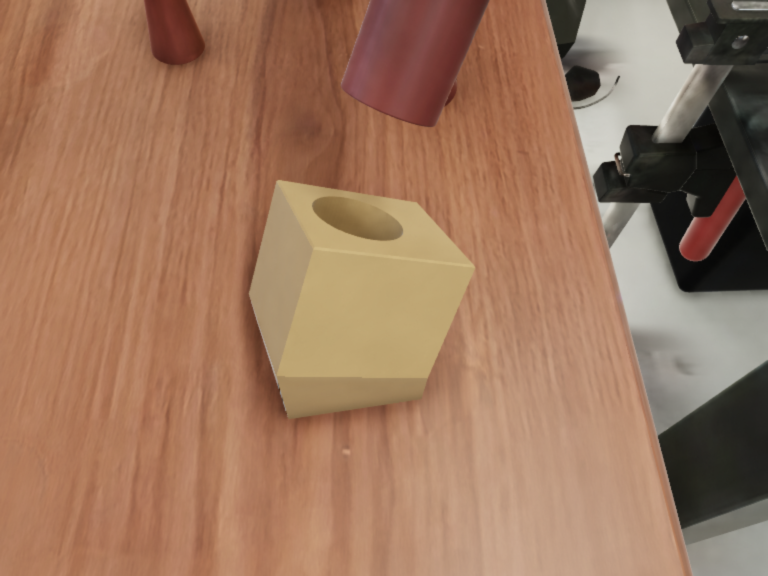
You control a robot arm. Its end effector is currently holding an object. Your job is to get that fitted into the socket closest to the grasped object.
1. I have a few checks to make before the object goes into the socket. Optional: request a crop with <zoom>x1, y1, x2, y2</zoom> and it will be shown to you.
<zoom>70, 0, 510, 440</zoom>
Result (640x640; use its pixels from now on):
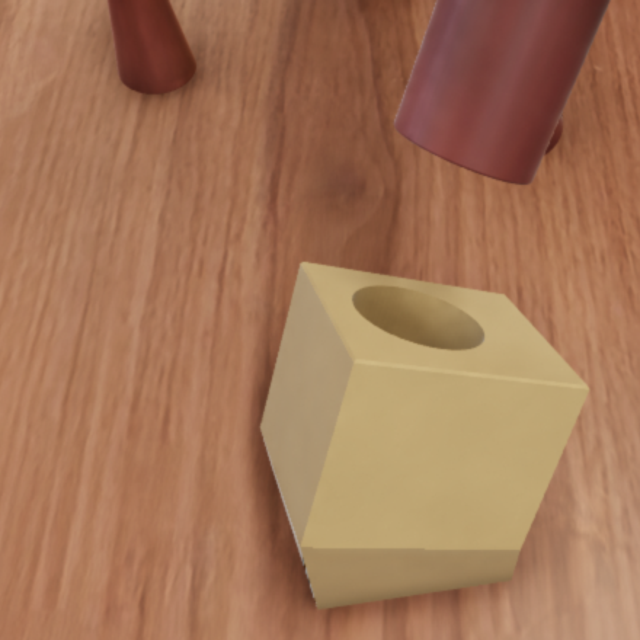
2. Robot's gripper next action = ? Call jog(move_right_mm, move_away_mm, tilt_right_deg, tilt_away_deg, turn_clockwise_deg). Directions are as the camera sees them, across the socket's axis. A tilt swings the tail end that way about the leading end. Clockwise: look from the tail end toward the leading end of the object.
jog(1.4, 3.9, -4, -1, 0)
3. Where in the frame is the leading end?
(463, 153)
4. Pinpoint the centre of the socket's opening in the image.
(419, 316)
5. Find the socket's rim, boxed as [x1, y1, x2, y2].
[352, 285, 484, 350]
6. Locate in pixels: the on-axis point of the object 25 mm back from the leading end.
(518, 12)
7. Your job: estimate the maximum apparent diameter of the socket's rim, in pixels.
138 px
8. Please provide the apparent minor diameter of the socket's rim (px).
50 px
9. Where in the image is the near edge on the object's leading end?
(458, 166)
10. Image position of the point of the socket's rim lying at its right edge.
(484, 337)
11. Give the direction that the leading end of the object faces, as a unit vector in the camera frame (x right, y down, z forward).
[-0.37, 0.83, 0.42]
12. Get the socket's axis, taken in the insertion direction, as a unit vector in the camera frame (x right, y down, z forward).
[-0.30, 0.84, 0.45]
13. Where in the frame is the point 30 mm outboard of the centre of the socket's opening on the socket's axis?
(465, 172)
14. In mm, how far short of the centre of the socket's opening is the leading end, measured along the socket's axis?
34 mm
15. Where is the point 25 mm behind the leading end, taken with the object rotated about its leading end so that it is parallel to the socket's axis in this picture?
(509, 8)
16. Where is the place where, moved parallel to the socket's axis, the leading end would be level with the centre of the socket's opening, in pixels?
(410, 321)
